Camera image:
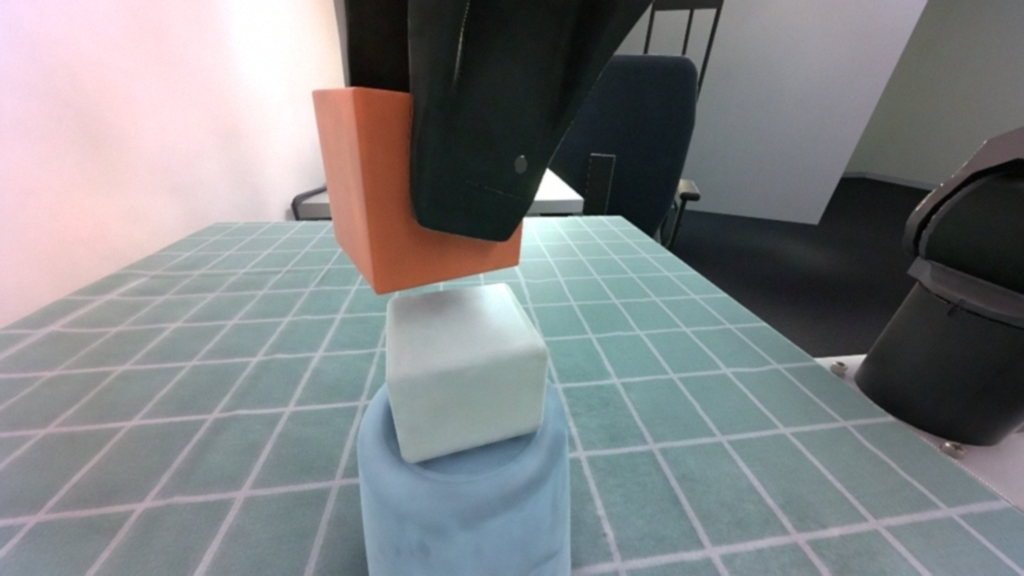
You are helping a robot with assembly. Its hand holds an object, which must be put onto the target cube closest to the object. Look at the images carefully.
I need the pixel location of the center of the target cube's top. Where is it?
(460, 318)
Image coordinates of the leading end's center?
(425, 254)
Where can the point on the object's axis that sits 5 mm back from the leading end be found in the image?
(424, 235)
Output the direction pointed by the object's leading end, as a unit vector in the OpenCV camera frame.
[-0.08, 0.89, 0.44]
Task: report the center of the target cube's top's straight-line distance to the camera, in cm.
8.2 cm
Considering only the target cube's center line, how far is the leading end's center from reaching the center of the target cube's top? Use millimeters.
10.8 mm
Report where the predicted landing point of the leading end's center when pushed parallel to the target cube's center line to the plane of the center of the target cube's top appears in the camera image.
(429, 290)
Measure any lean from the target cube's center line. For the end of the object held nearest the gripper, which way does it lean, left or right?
right
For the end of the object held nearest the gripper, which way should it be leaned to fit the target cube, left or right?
left
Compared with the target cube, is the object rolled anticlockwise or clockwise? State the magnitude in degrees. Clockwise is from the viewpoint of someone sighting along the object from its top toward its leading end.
19.1° anticlockwise
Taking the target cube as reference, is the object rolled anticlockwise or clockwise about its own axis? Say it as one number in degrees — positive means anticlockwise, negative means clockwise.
+19.1
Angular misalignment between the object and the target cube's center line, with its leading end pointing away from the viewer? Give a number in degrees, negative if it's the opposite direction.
-2.4
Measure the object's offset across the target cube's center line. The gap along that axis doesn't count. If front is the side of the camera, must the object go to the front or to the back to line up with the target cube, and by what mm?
To the front, 15.0 mm.
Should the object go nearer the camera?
Yes
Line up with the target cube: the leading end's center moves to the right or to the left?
Right
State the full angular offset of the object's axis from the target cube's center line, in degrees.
4.5
